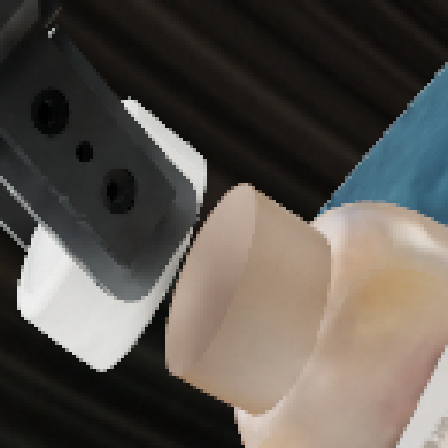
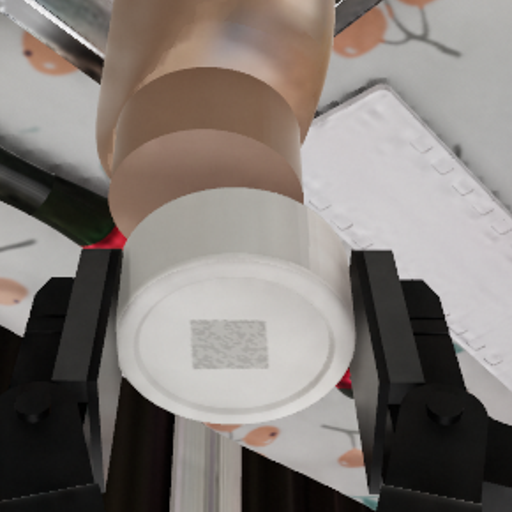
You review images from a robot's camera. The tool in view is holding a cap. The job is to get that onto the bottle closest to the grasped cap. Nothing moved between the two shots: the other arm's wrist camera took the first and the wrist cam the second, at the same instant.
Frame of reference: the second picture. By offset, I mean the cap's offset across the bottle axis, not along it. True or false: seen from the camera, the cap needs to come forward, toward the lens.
True

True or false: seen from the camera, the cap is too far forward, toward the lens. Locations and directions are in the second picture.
False

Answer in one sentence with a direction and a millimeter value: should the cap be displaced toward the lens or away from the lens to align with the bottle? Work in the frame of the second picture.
It should be displaced 4 mm toward the lens.

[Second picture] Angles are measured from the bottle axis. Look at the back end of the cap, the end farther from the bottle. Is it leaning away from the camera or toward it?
Toward it

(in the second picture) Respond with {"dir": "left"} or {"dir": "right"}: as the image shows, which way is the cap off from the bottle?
{"dir": "right"}
